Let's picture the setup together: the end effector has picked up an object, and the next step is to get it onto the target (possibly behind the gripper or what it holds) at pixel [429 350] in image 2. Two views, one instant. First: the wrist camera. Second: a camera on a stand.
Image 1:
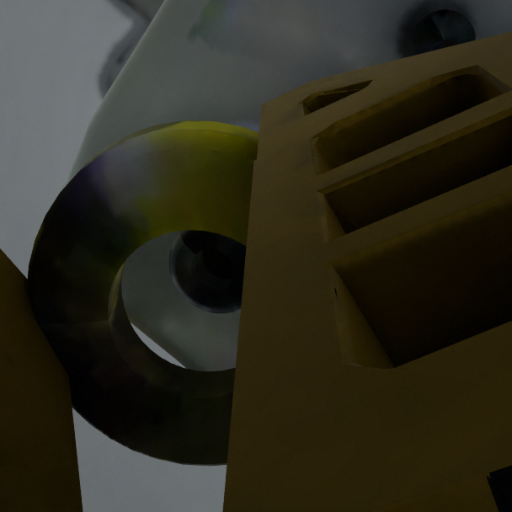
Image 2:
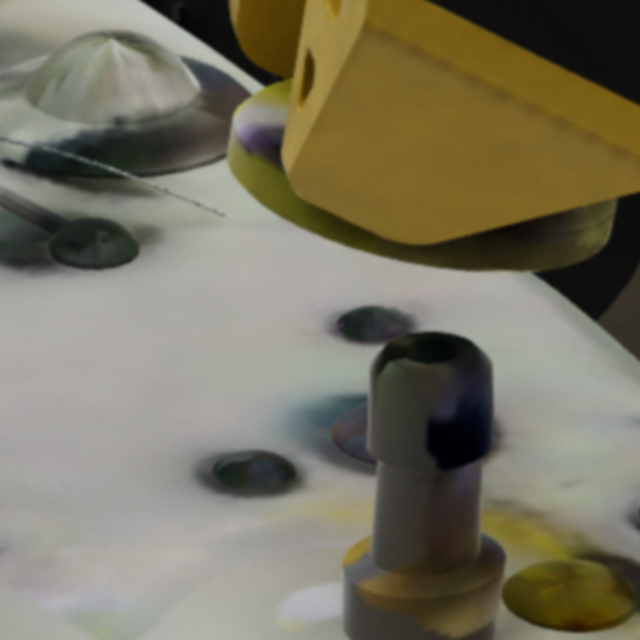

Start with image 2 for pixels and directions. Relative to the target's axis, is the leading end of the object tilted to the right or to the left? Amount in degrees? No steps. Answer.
left, 10 degrees
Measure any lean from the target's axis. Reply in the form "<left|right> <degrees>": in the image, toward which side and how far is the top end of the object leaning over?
right 10
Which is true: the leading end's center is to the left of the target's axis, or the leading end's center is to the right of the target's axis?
left
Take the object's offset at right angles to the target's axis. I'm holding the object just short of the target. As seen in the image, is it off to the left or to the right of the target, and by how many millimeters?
To the left, 1.1 mm
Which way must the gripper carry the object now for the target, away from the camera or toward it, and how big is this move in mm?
Toward the camera, 2.0 mm.
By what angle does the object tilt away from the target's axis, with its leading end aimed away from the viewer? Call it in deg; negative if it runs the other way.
-2
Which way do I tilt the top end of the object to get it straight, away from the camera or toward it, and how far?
Toward the camera, 2 degrees
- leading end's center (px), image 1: (200, 292)
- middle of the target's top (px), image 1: (212, 269)
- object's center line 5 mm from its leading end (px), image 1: (194, 314)
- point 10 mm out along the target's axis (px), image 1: (195, 292)
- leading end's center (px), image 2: (418, 196)
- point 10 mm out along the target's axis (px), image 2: (429, 256)
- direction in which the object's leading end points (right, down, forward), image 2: [-0.19, 0.88, 0.43]
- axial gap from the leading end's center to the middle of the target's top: 15.3 mm
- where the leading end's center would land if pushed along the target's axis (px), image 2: (418, 341)
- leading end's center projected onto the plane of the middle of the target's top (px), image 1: (226, 257)
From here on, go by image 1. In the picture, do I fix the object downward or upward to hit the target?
Fix it downward in the picture.
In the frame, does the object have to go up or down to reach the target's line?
It has to go down in the frame.
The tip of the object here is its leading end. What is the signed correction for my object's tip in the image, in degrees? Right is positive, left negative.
5°
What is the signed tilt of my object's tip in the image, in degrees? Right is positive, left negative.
-5°
